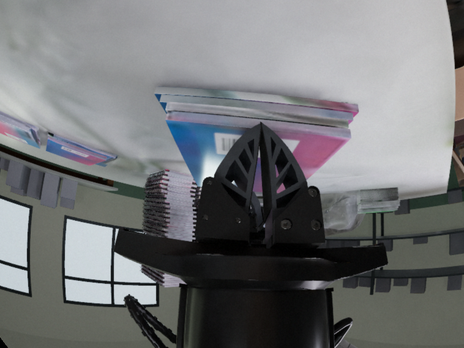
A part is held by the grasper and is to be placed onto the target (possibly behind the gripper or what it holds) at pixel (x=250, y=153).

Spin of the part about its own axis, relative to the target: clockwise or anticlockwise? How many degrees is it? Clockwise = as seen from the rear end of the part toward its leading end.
0.7° clockwise
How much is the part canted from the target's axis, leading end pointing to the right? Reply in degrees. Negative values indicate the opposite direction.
-0.5
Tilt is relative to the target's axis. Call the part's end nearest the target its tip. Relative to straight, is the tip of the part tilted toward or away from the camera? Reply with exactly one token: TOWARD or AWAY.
AWAY
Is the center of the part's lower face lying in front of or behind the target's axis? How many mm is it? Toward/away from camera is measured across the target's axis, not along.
Unclear from this view: probably between 20.0 mm in front and 2.0 mm in front. I'd look again from closer, or from another side.
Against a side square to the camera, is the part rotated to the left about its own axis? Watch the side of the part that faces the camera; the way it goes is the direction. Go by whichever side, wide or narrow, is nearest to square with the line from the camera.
No
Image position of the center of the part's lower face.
x=250, y=164
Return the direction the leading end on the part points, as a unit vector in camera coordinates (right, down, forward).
[0.03, -0.89, 0.45]
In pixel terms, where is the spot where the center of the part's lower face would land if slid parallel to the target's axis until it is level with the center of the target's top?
x=251, y=150
